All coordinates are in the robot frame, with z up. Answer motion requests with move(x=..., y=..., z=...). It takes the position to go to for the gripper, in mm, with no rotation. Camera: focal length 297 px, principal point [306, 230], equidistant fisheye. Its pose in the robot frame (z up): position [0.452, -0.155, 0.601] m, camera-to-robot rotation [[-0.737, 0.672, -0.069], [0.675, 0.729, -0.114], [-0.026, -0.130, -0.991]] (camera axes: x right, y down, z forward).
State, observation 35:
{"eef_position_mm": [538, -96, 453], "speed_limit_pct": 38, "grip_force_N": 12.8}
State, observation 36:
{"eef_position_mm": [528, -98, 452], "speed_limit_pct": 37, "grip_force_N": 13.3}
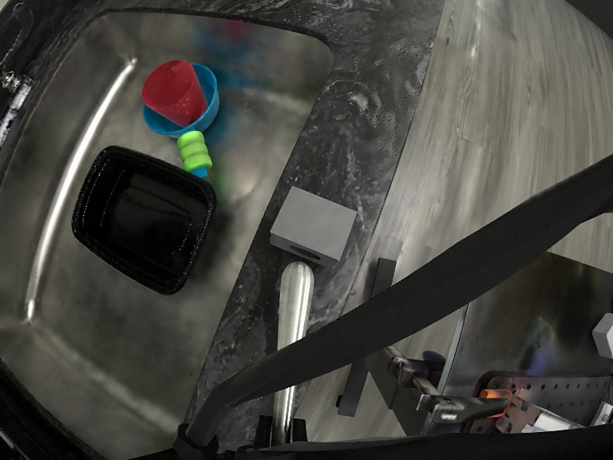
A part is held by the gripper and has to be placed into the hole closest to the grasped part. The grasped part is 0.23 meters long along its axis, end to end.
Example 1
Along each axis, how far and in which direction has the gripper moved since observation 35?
[-10, -2, -1]
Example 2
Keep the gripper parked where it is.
move(x=528, y=-98, z=452)
